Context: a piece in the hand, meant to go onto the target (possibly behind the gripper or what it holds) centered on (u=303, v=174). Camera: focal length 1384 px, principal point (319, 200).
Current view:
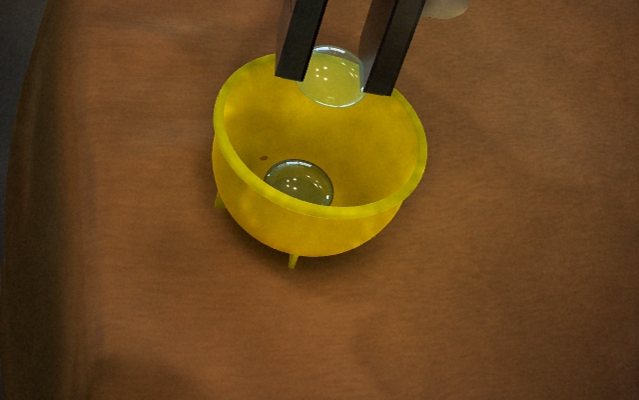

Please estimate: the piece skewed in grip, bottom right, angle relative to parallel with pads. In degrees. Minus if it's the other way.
-1
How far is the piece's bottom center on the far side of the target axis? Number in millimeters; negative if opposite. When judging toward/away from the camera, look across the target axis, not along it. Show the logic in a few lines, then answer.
Bottom at (329, 83), target at (303, 174)
Gap along the axis ≈ 35.3 mm
Pushed straight on, it lands at (299, 169)
Its miss has a component of 3.6 px farther from the camera
Scale that way ≈ 2.56 px/mm
Offset = 3.6 / 2.56 = 1.4 mm
=> 1.4
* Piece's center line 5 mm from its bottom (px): (333, 70)
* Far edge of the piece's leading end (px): (337, 58)
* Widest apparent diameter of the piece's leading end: 75 px
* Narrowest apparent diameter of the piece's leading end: 52 px
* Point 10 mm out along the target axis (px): (311, 151)
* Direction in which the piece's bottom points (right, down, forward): [-0.25, 0.60, 0.76]
